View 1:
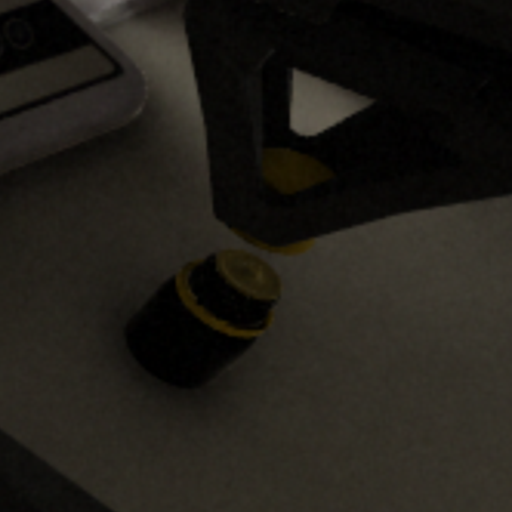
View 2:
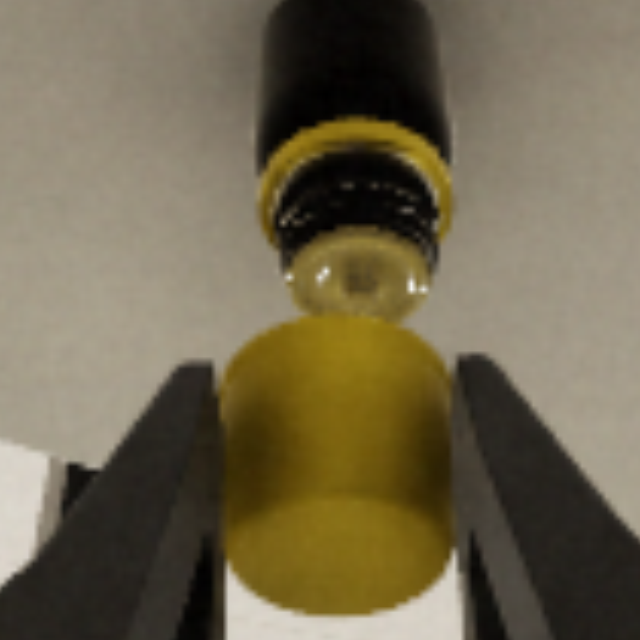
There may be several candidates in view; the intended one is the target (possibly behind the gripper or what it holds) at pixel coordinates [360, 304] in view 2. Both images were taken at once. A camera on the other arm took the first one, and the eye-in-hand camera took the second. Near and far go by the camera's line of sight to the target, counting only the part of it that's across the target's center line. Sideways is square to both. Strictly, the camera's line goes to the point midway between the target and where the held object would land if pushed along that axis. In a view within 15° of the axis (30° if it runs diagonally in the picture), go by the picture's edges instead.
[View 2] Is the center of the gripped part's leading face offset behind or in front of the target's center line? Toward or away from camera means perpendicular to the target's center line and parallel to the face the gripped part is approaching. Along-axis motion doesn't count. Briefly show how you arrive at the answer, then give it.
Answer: View 2: leading end at (336, 397), target at (360, 304)
View 1: leading end at (262, 219), target at (255, 267)
Let g be the gap along the axis, d the offset away from view 2's camera, and s the offset to the right in view 2
s ≈ -2.6 mm
In view 2 it looks 8.6 mm out along the axis: 0.71 g + 0.7 d + 0.01 s = 8.6
In view 1 it looks -6.0 mm across the axis (down is positive): 0.98 d - 0.21 s = -6.0
Solving: g = 18.7 mm, d = -6.7 mm
Answer: in front
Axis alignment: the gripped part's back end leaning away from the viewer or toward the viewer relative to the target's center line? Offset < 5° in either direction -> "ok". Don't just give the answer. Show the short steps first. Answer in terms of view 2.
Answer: Leading end at (336, 397)
10 mm back along its center line: (338, 479)
If it were straight, that would be at (338, 482)
The difference has a component of 3.5 px toward the viewer
At about 6.7 px/mm, that's 3.5 / 6.7 = 0.5 mm
Its back end leans asin(0.5 / 10) = 3° that way, so its leading end points away from the viewer
Answer: ok
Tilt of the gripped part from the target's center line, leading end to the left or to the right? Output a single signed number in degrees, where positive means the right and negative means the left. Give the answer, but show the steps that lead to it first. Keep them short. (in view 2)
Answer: Leading end at (336, 397)
10 mm back along its center line: (338, 479)
If it were straight, that would be at (338, 482)
The difference has a component of 0.1 px to the left
At about 11.51 px/mm, that's 0.1 / 11.51 = 0.0 mm
Its back end leans asin(0.0 / 10) = 0° that way
Answer: 0
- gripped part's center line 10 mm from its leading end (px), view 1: (281, 196)
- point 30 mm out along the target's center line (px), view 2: (369, 535)
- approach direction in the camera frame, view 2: [-0.03, -0.53, 0.85]
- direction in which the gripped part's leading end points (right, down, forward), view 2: [-0.03, -0.49, 0.87]
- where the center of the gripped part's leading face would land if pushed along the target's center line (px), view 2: (333, 260)
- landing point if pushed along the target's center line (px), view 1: (225, 257)
